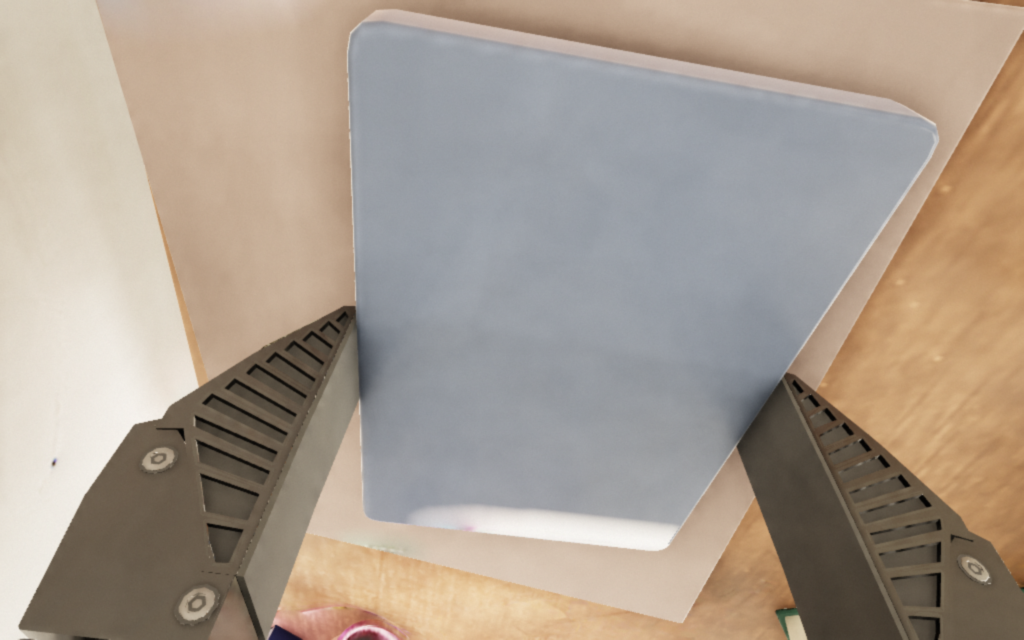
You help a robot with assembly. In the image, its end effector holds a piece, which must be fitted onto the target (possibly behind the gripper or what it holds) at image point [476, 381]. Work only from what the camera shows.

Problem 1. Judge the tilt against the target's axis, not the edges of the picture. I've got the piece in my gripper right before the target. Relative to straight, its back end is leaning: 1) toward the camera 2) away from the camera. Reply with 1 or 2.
2
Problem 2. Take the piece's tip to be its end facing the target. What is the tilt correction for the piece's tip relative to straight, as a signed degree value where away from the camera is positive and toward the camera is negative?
+3°
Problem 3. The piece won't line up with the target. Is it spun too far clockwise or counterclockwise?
It's spun 3° too far clockwise.
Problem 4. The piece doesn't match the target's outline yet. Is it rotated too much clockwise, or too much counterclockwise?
It's rotated too much clockwise.
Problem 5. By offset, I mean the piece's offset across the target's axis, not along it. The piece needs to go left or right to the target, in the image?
Left
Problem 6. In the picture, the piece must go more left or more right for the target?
More left
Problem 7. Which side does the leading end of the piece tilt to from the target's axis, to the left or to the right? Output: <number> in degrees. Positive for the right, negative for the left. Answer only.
-9
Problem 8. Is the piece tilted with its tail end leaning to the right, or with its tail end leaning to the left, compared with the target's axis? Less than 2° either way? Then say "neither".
Right
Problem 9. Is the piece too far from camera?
No
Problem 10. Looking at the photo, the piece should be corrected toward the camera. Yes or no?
No
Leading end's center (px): (562, 351)
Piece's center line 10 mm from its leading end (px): (564, 378)
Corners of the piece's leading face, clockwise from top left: (363, 1), (915, 102), (658, 519), (371, 487)
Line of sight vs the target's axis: 43°
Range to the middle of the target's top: 17.8 cm
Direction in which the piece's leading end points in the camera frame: [0.03, -0.63, 0.78]
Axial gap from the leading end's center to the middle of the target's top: 15.3 mm
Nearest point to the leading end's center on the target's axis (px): (466, 413)
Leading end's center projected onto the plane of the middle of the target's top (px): (567, 320)
